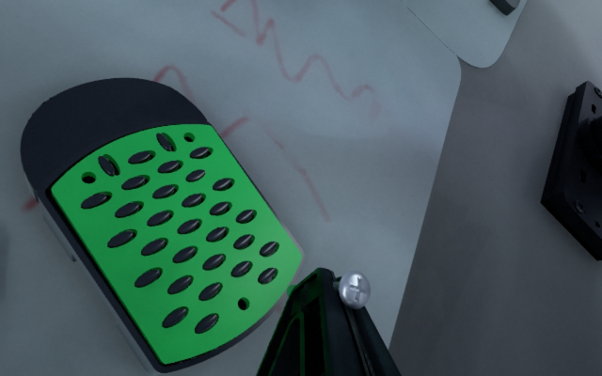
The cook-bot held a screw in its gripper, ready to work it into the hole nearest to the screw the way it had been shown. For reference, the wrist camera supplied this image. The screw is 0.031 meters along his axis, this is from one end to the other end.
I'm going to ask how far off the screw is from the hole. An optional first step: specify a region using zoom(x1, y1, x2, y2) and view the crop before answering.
zoom(200, 210, 360, 370)
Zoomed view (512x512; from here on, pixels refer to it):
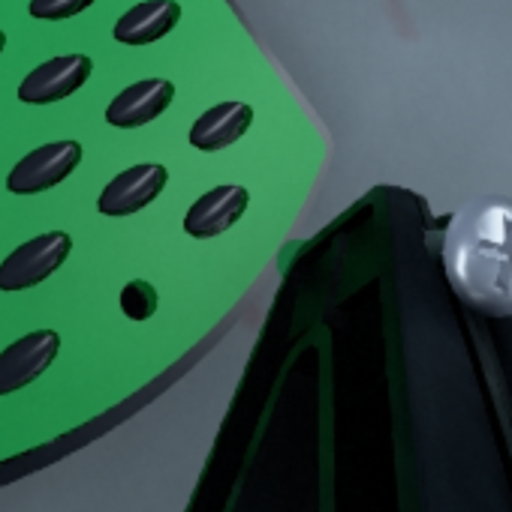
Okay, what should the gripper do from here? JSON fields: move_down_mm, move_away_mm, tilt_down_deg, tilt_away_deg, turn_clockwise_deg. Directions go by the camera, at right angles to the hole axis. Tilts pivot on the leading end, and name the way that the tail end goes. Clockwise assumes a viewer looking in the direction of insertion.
{"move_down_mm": -3.0, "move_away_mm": -1.6, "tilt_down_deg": -9, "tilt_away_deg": 4, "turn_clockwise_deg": 0}
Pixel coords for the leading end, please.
(295, 261)
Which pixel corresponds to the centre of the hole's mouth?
(139, 299)
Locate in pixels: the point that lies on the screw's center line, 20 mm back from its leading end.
(418, 257)
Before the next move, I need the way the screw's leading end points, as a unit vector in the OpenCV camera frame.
[-0.46, 0.24, 0.85]
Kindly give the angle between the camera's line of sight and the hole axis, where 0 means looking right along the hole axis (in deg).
21
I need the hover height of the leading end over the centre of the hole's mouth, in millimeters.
32.7
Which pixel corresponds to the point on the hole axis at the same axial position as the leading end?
(267, 236)
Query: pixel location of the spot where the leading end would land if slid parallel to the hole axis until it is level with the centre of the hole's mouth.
(162, 320)
